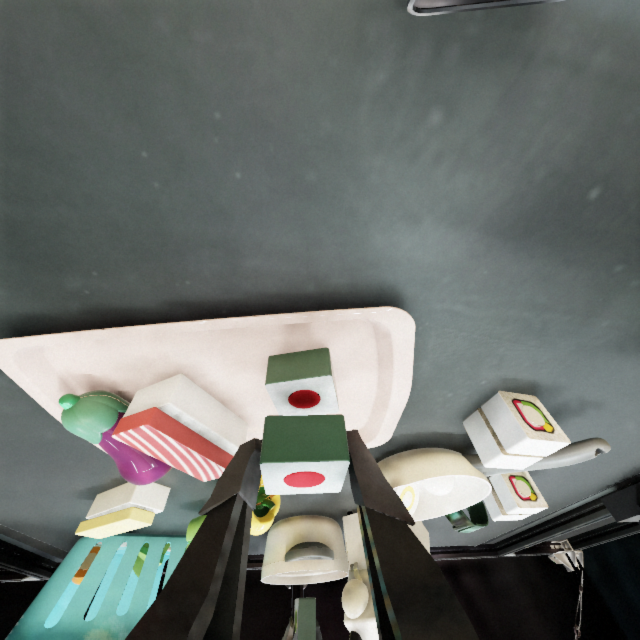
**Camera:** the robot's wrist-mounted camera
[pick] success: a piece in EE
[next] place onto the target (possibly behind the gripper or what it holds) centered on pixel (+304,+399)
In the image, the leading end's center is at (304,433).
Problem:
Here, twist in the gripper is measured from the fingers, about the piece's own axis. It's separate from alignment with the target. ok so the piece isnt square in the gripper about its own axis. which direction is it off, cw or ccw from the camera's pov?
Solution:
cw

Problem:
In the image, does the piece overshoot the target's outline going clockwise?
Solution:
Yes.

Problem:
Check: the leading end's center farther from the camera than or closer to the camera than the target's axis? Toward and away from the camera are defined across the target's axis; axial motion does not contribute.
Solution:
closer

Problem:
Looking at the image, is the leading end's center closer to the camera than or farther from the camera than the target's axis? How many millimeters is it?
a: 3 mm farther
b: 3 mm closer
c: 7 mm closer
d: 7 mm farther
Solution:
b

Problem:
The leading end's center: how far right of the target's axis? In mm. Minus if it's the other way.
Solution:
0
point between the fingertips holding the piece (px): (304,433)
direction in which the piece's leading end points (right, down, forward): [-0.05, -0.65, 0.76]
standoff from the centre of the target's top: 21 mm
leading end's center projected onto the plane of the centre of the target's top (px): (303,397)
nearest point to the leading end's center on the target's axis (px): (304,436)
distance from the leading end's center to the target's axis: 3 mm
